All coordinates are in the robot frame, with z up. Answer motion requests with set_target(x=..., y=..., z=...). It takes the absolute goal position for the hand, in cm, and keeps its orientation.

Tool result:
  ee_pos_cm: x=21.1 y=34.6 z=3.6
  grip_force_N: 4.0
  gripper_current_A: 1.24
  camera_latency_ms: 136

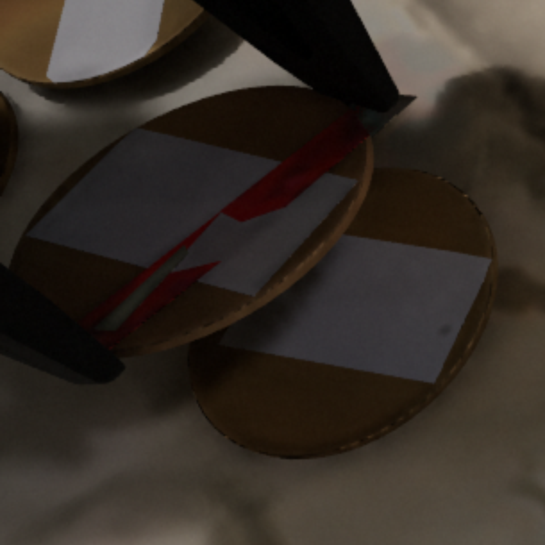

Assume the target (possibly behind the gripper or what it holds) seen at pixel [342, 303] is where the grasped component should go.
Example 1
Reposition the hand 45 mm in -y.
set_target(x=21.1, y=30.1, z=3.6)
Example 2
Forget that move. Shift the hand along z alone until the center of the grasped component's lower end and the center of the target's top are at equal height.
set_target(x=21.1, y=34.6, z=0.4)
